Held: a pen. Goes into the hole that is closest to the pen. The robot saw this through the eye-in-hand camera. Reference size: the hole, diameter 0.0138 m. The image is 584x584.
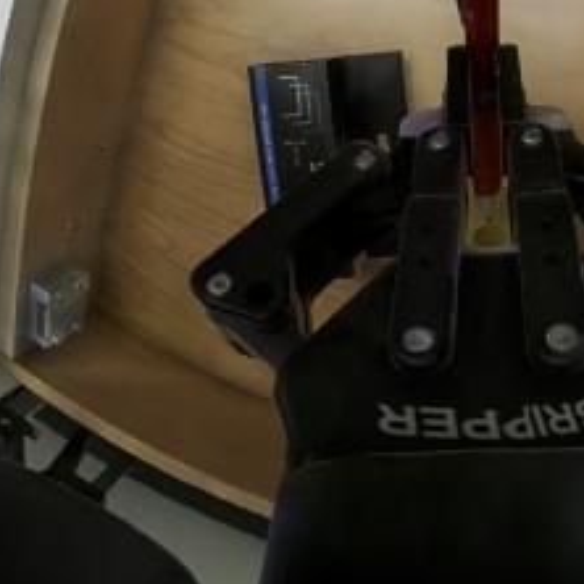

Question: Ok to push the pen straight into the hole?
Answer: Not yet. Swing the pen's tail end 14° towards the camera, pivoting on its leading end. Move the pen 2 mm towards the camera. Then push it straight in.
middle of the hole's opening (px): (490, 238)
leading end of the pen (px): (488, 220)
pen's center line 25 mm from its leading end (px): (486, 166)
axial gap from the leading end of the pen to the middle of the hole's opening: 9 mm
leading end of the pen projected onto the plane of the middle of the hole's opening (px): (489, 234)
